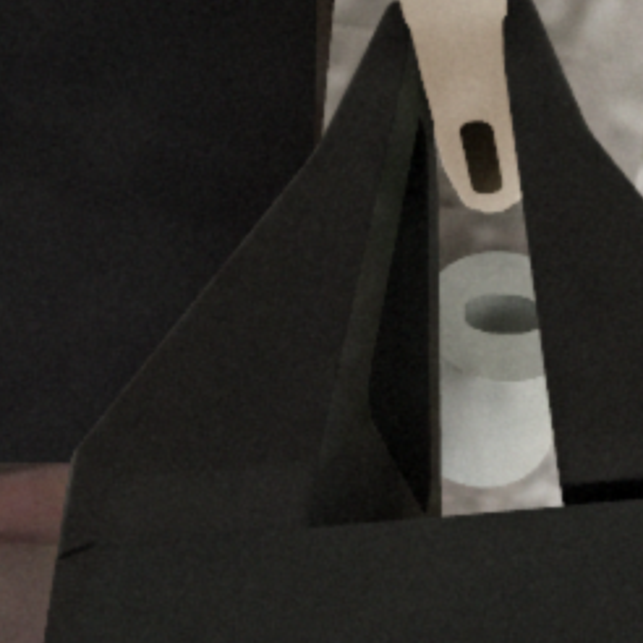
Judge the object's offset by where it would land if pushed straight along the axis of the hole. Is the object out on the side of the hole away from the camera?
Yes

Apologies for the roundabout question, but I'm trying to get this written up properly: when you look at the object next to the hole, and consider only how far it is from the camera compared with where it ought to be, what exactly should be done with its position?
Move it closer to the camera

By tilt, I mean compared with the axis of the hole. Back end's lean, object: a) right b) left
b

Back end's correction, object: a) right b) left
a

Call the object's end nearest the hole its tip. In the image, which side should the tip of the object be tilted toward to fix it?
Left

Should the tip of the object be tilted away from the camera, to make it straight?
No

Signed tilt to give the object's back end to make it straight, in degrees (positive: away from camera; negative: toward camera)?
+10.9°

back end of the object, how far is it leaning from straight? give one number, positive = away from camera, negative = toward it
-10.9°

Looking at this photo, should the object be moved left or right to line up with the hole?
It should be moved right.

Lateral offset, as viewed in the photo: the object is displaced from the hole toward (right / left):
Left

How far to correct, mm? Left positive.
-4.9 mm
